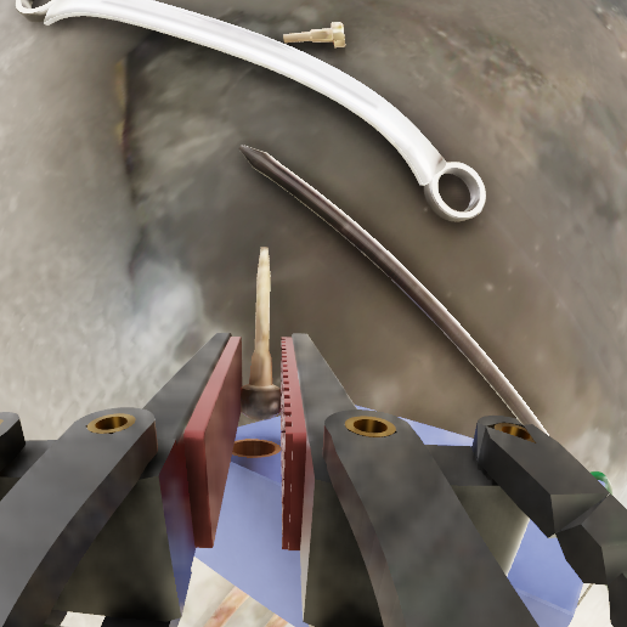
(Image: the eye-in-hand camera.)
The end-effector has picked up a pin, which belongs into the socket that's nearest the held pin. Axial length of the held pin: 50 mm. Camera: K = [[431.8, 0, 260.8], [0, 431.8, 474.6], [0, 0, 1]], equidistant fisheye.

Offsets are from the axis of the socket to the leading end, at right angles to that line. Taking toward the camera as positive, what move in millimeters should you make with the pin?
2.7 mm
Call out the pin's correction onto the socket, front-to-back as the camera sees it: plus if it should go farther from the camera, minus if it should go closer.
-2.7 mm
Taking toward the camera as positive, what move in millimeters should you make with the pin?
2.7 mm
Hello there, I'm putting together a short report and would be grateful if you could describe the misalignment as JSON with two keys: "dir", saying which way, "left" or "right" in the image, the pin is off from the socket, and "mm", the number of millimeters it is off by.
{"dir": "right", "mm": 2.0}
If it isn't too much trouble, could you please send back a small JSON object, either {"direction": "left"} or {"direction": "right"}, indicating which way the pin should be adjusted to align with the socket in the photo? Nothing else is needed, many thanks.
{"direction": "left"}
